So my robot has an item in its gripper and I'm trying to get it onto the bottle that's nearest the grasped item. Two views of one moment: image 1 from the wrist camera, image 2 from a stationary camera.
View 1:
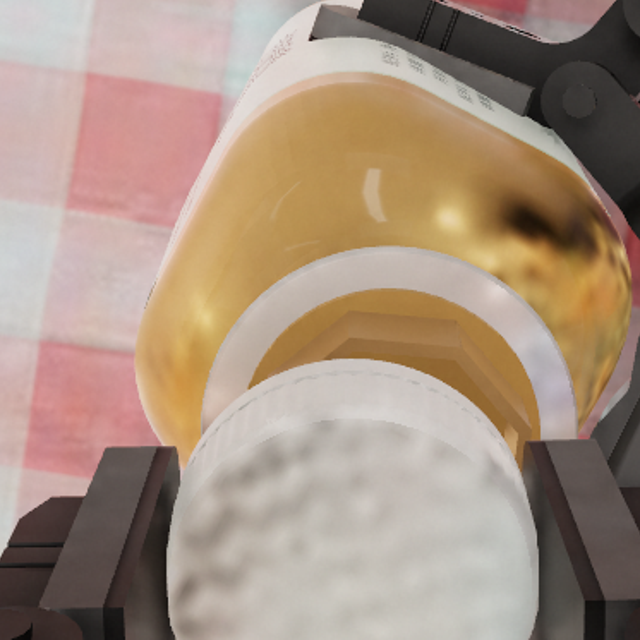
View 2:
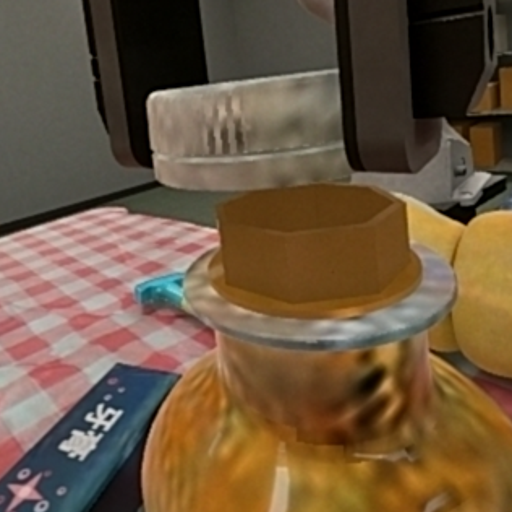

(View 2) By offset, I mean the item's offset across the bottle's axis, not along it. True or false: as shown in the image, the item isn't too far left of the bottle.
False
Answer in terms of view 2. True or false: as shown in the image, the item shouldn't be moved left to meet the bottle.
True
